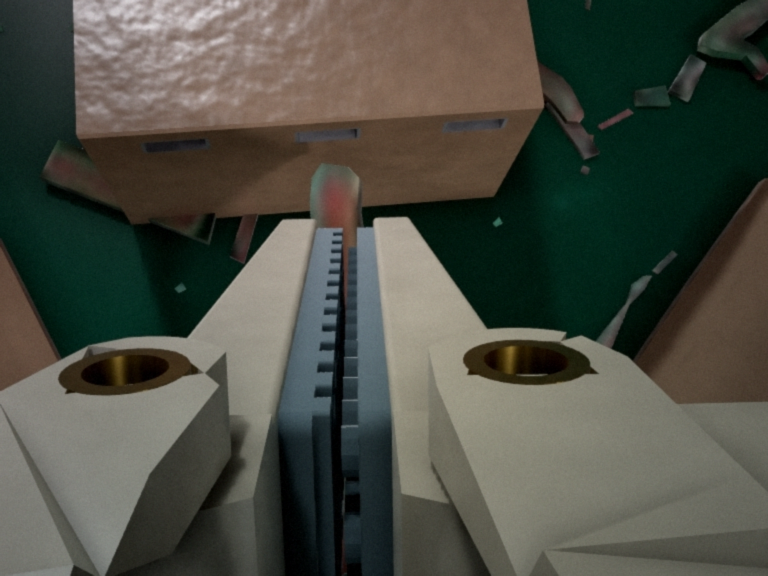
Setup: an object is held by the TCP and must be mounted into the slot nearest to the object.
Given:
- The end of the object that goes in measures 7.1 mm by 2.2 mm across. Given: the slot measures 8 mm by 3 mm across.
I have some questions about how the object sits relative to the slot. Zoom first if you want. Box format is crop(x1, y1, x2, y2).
crop(260, 90, 420, 250)
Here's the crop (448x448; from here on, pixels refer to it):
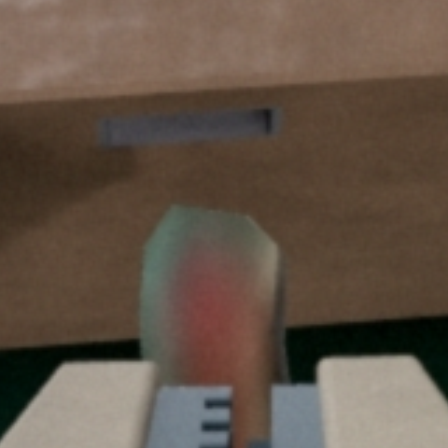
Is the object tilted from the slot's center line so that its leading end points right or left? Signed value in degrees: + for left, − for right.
-1
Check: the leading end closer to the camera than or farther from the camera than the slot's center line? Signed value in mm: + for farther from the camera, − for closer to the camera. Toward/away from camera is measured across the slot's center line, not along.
-2.7
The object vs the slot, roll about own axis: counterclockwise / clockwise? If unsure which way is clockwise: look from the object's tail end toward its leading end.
counterclockwise
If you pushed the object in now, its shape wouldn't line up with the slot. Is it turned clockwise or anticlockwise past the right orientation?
It's turned anticlockwise past it.
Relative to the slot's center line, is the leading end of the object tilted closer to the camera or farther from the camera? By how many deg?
closer, 1 deg
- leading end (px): (204, 206)
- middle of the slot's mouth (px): (189, 127)
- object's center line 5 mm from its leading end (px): (212, 307)
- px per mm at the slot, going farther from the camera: 8.7
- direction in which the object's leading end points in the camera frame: [-0.09, -0.97, 0.23]
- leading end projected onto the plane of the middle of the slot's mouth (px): (193, 103)
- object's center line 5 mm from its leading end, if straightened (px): (214, 306)
